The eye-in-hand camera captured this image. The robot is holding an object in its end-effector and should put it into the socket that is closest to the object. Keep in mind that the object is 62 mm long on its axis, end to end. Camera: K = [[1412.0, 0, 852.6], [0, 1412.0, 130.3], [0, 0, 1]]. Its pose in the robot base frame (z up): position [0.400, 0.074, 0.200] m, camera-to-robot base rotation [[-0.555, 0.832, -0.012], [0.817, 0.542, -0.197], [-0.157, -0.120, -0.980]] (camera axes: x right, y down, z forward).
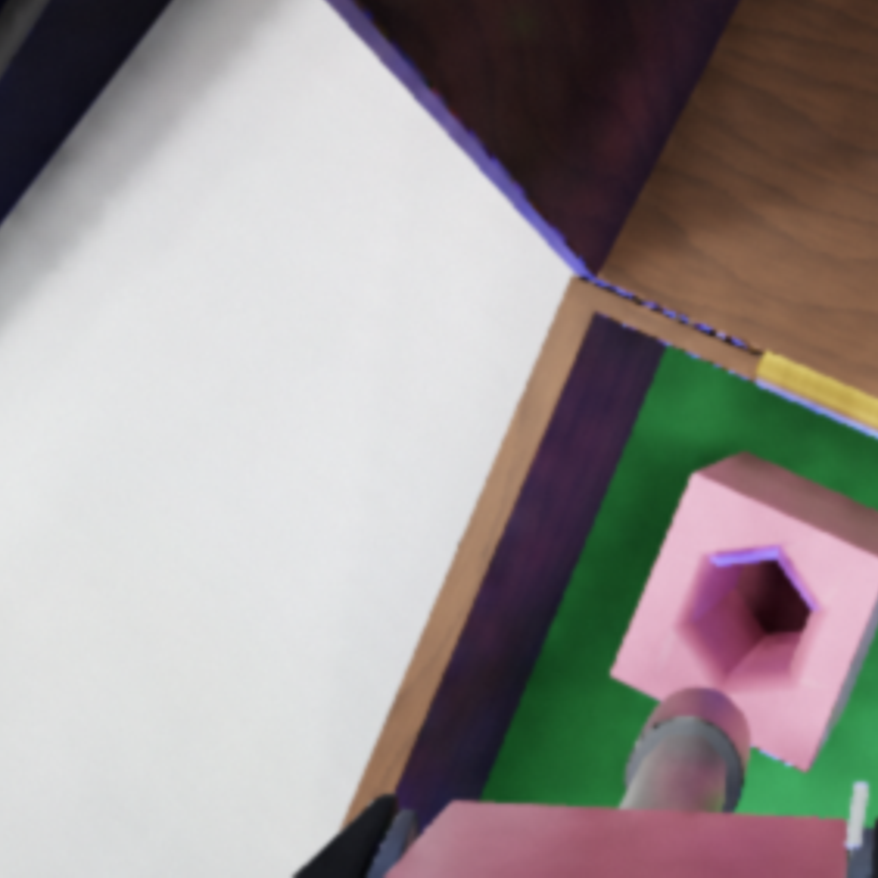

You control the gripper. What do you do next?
Tilt the object's tail end 10° left and 3° toward the bottom of the picture, pivoting on its leading end. Move the object 1.6 mm right and 9.0 mm toward the top of the picture. Then slide it straight in.
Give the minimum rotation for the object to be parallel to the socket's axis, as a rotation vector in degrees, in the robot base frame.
[7, 8, 0]
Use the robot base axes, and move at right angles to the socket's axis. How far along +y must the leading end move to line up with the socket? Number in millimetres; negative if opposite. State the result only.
-3.7
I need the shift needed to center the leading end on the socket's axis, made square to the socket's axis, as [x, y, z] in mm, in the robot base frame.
[-8.4, -3.7, 0.0]
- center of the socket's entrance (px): (748, 620)
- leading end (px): (696, 743)
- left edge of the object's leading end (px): (642, 742)
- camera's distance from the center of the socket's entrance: 17.6 cm
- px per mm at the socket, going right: 8.3
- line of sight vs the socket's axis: 18°
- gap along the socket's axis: 16.5 mm
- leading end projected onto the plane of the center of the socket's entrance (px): (734, 700)
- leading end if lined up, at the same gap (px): (713, 654)
